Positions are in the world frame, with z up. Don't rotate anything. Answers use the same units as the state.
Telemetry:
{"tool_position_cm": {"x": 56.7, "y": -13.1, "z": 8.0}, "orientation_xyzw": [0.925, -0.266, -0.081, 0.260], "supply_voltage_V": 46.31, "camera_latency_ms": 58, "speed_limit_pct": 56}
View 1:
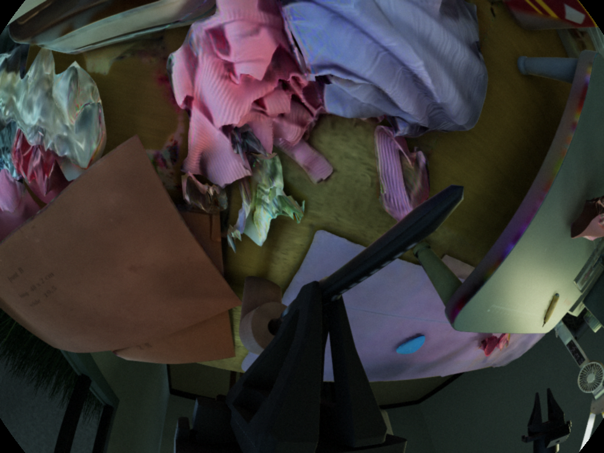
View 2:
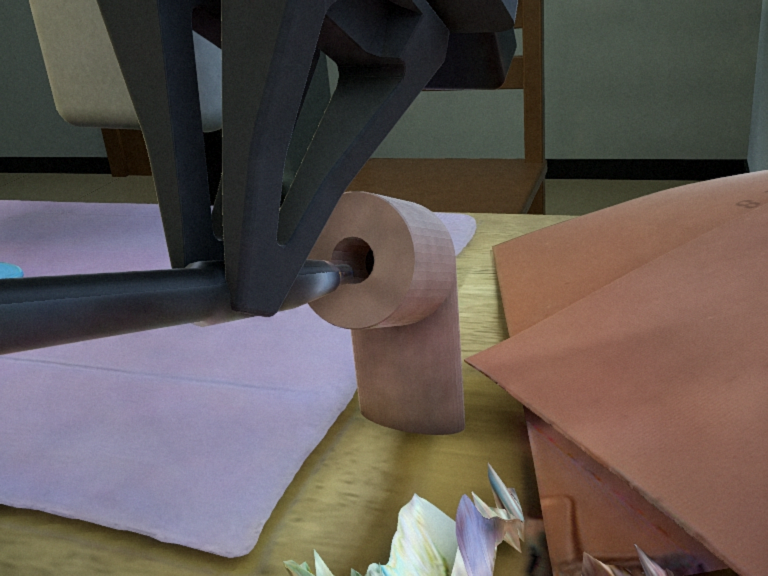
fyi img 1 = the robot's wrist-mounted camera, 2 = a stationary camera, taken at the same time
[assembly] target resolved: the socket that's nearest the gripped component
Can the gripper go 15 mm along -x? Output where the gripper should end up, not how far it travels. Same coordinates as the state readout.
{"x": 55.2, "y": -13.1, "z": 8.0}
